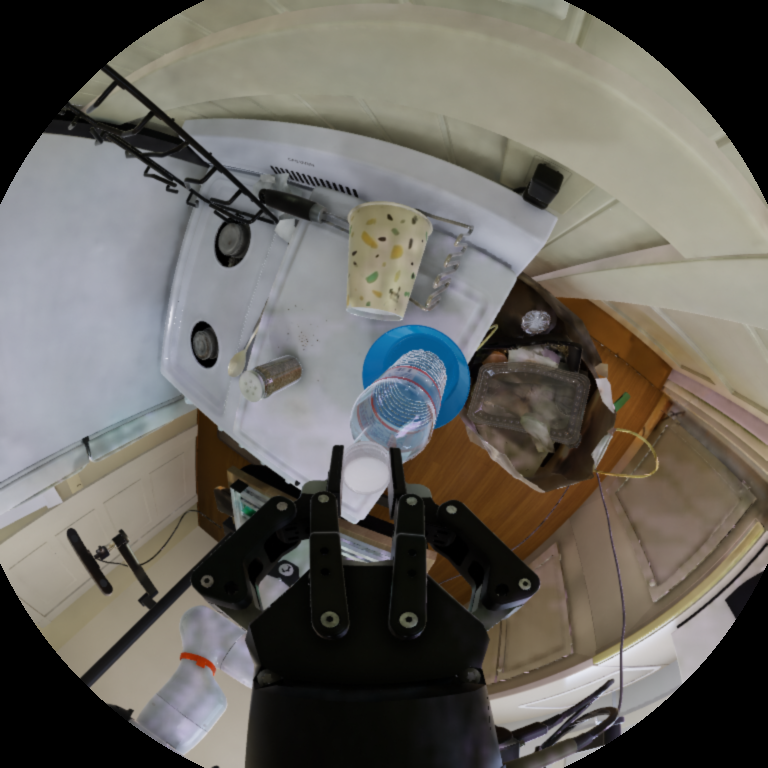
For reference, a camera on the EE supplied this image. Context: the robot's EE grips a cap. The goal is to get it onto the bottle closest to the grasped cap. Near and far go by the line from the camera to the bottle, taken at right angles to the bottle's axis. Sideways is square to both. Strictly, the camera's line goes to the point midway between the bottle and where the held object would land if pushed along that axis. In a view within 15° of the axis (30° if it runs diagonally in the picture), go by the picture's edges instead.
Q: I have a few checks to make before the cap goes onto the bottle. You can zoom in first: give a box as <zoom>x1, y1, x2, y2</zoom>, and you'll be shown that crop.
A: <zoom>340, 410, 440, 510</zoom>
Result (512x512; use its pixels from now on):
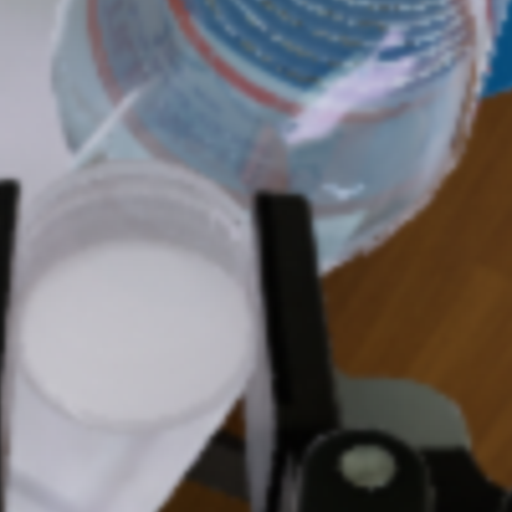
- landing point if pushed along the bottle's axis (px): (159, 226)
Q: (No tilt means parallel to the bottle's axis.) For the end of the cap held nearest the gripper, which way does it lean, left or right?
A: right
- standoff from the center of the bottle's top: 9.1 mm
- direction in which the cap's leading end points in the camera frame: [-0.07, -0.32, 0.95]
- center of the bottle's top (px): (158, 221)
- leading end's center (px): (133, 266)
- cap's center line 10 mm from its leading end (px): (135, 317)
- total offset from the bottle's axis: 0.7 mm
